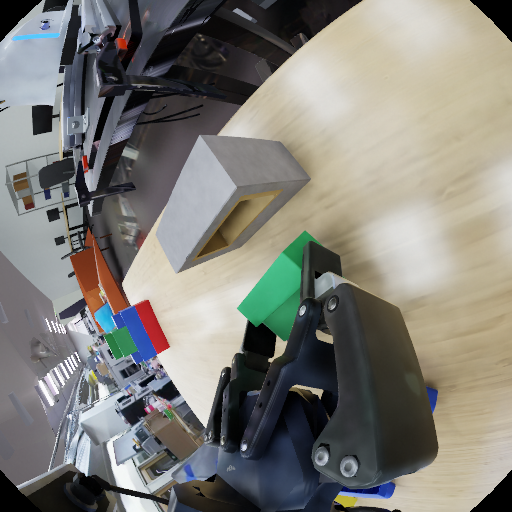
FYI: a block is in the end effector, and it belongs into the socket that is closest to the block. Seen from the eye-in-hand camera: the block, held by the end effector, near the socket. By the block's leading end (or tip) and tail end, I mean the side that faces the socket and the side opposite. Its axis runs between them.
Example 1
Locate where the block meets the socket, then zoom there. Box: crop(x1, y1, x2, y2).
crop(150, 170, 360, 380)
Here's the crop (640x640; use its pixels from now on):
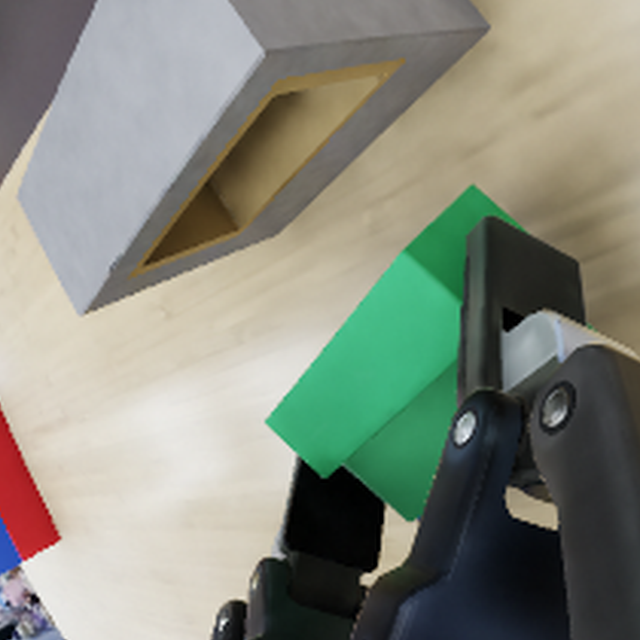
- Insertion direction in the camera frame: [-0.54, -0.83, 0.13]
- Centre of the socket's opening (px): (253, 176)
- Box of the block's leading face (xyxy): [261, 181, 473, 423]

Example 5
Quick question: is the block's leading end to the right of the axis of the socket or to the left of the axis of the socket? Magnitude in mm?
Right, 3.5 mm

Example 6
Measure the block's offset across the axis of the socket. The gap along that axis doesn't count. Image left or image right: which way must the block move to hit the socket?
Image left

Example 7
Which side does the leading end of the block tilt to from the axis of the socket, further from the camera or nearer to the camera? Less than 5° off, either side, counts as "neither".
neither
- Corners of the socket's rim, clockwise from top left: (274, 95), (387, 73), (240, 229), (140, 268)

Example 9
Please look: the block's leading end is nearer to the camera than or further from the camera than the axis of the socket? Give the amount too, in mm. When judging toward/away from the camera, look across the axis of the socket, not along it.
Unclear from this view: probably between 9.0 mm nearer and 1.0 mm further. A closer look or another angle would help.
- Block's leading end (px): (360, 312)

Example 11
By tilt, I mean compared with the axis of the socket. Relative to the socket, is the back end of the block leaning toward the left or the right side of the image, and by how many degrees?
Toward the right side, 15 degrees
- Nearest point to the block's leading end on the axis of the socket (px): (346, 321)
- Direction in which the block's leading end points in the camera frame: [-0.73, -0.66, 0.14]
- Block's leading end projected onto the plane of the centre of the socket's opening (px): (265, 165)
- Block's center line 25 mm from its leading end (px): (450, 393)
